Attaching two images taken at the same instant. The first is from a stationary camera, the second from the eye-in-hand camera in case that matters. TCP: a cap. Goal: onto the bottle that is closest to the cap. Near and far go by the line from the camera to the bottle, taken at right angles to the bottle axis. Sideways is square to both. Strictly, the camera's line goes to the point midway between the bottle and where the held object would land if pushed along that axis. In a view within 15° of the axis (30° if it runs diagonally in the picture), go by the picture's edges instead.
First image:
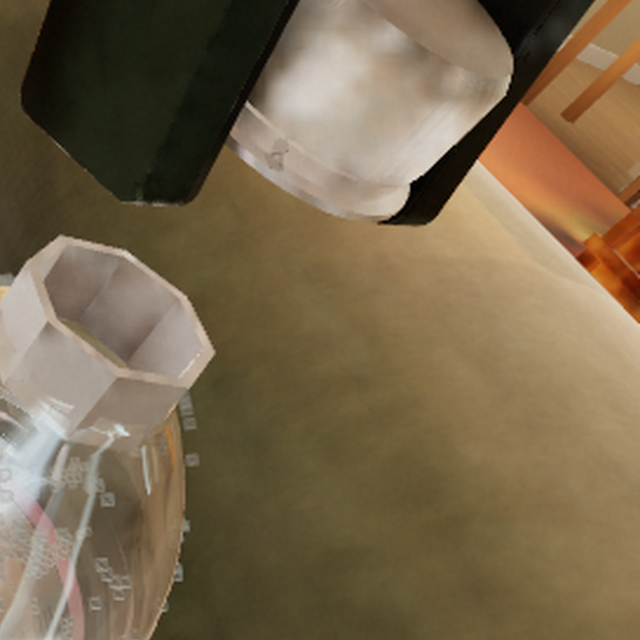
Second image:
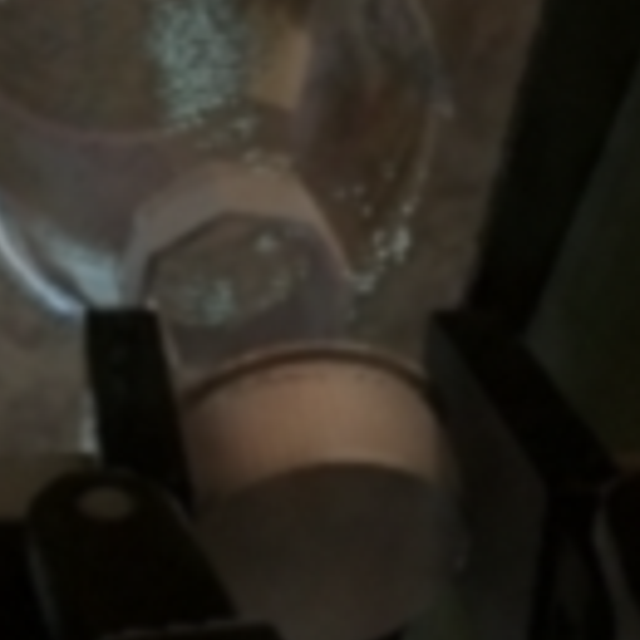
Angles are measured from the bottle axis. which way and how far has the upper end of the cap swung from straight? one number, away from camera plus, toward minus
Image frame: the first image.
-4°
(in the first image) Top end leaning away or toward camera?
toward
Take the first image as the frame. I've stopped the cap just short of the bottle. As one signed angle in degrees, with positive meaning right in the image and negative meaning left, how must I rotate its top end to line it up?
-7°
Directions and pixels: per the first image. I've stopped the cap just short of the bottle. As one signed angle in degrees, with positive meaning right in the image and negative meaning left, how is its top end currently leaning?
7°
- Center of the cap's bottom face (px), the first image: (277, 103)
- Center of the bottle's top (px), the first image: (121, 308)
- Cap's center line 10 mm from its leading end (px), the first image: (362, 14)
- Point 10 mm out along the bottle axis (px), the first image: (171, 242)
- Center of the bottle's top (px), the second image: (240, 306)
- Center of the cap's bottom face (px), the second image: (293, 456)
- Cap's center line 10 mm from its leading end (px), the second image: (316, 533)
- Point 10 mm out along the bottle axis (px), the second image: (256, 358)
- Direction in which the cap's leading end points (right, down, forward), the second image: [-0.07, -0.64, 0.76]
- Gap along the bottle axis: 27 mm
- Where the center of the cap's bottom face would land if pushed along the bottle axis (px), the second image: (245, 302)
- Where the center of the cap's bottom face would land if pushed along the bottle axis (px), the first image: (123, 305)
